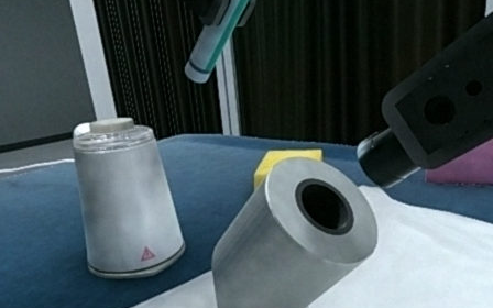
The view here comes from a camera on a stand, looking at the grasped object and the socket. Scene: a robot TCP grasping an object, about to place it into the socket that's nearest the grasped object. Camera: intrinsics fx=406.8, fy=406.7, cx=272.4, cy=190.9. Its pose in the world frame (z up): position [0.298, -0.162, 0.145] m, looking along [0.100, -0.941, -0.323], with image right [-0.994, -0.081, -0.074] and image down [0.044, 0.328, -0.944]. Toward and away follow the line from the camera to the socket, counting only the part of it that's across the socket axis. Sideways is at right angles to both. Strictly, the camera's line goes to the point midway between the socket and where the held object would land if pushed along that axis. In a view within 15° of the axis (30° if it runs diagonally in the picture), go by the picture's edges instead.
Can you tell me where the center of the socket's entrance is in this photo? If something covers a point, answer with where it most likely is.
[325, 205]

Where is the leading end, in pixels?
[375, 164]

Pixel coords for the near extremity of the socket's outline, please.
[312, 218]

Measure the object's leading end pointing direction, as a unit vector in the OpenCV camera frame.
[-0.58, 0.42, 0.70]

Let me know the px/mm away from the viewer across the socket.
1.8

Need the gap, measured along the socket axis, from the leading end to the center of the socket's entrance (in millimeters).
25.5 mm

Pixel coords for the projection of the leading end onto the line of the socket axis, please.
[370, 158]

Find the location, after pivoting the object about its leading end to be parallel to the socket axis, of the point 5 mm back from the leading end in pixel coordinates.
[385, 153]

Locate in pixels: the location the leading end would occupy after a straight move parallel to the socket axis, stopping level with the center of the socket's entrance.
[329, 211]

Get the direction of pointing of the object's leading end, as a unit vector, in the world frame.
[0.66, -0.47, -0.58]

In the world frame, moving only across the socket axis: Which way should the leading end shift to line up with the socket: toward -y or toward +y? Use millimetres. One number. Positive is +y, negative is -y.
-1.2

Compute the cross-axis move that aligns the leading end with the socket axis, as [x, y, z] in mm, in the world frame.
[1.4, -1.2, 1.7]

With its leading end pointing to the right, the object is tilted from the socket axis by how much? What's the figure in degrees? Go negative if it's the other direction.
-12

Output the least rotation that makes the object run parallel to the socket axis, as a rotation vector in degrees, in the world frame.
[7, 10, 0]

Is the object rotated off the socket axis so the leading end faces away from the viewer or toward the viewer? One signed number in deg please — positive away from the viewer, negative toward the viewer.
2
